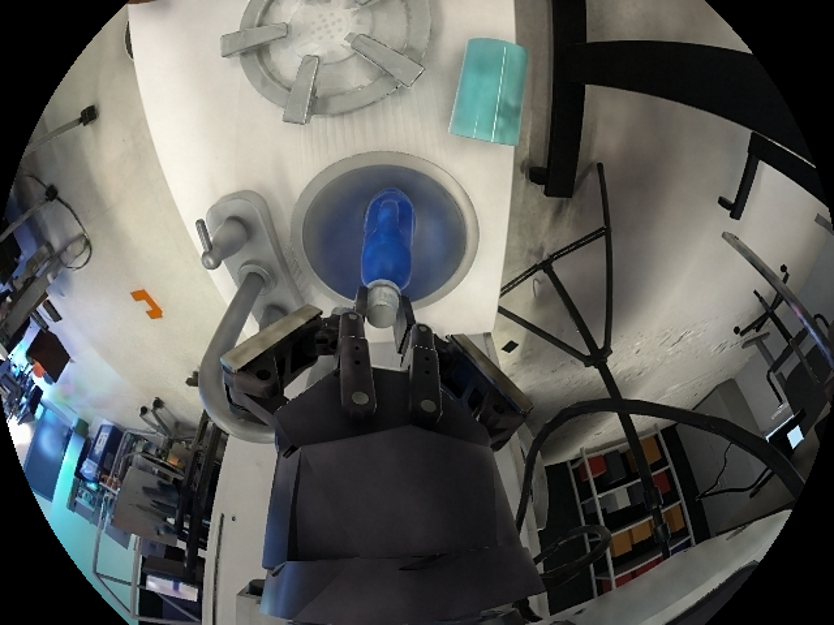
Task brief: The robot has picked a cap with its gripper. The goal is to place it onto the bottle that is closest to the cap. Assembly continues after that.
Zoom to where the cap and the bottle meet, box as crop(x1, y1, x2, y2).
crop(300, 210, 440, 350)
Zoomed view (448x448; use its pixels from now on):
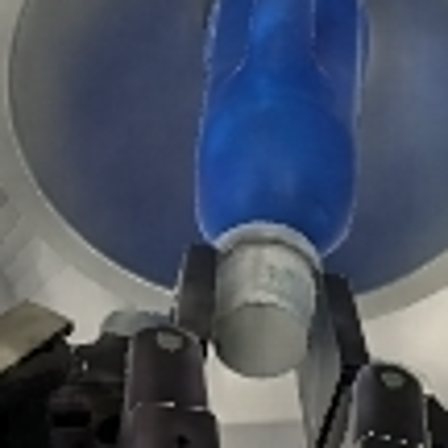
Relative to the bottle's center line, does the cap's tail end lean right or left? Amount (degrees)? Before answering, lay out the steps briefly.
Leading end at (262, 273)
20 mm back along its center line: (261, 329)
If it were straight, that would be at (258, 338)
The difference has a component of 2.3 px right
At about 5.1 px/mm, that's 2.3 / 5.1 = 0.5 mm
Its tail end leans asin(0.5 / 20) = 1° that way, so its leading end points left
So: 1° right
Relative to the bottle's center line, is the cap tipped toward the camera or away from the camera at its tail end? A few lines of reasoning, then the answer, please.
Leading end at (262, 273)
20 mm back along its center line: (261, 329)
If it were straight, that would be at (258, 338)
The difference has a component of 9.5 px toward the camera
At about 3.67 px/mm, that's 9.5 / 3.67 = 2.6 mm
Its tail end leans asin(2.6 / 20) = 7° that way, so its leading end points away from the camera
So: toward
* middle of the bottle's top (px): (274, 224)
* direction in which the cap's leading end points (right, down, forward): [-0.09, -0.59, 0.80]
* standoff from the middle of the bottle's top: 17.2 mm
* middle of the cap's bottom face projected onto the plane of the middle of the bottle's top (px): (265, 223)
